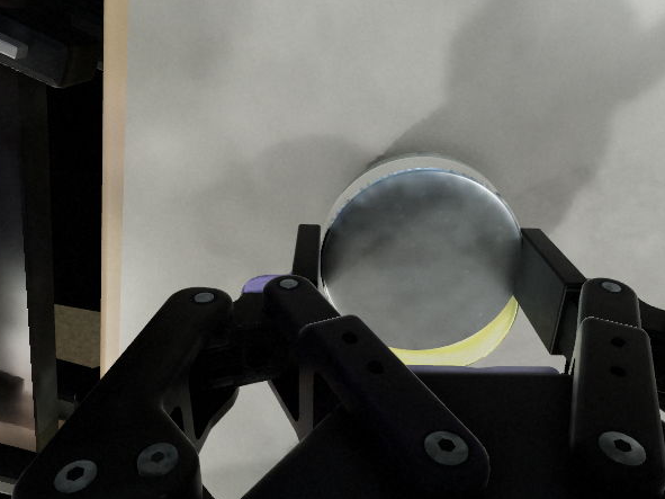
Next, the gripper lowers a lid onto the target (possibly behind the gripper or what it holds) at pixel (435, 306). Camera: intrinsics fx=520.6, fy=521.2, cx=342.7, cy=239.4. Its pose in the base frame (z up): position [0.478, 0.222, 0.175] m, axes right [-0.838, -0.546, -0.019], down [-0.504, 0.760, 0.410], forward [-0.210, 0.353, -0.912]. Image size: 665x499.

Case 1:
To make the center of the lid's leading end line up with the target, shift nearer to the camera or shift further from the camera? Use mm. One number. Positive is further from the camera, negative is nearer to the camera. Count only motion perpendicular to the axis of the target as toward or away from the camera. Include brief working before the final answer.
Leading end at (416, 250), target at (435, 306)
Gap along the axis ≈ 0.7 mm
Pushed straight on, it lands at (416, 249)
Its miss has a component of 59.9 px nearer to the camera
Scale that way ≈ 2.56 px/mm
Offset = 59.9 / 2.56 = 23.4 mm
Final answer: 23.4

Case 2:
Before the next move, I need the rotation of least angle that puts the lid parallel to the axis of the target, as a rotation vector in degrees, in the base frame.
[-1, 1, 0]

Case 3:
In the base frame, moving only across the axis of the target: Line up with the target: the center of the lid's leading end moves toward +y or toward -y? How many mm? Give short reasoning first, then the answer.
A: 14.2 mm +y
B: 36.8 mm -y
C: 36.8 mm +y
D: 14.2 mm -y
Move to the right ≈ 1.3 mm, along [-0.65, -0.76, 0.00]
Move further from the camera ≈ 23.4 mm, along [-0.76, 0.65, 0.00]
y: 1.3 × -0.76 + 23.4 × 0.65 = 14.2 mm
Final answer: A

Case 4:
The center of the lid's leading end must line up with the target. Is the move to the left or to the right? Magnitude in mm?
right, 1.3 mm

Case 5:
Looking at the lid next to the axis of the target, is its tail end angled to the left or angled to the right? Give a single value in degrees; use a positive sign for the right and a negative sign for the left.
1

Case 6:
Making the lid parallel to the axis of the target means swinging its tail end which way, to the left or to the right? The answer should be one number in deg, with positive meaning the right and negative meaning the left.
-1

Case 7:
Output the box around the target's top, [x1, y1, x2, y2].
[351, 228, 519, 373]

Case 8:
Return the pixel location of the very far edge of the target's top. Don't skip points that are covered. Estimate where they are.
(452, 371)

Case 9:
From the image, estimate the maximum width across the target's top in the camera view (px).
169 px

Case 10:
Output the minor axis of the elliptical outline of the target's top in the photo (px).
143 px

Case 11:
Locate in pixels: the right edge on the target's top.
(520, 285)

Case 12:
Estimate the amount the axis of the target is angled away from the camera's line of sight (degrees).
33°

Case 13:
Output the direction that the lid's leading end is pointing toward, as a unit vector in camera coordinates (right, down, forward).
[0.00, -0.40, 0.91]

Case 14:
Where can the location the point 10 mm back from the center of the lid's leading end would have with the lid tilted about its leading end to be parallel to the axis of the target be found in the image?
(420, 263)

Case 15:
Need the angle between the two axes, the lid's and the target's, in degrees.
1°
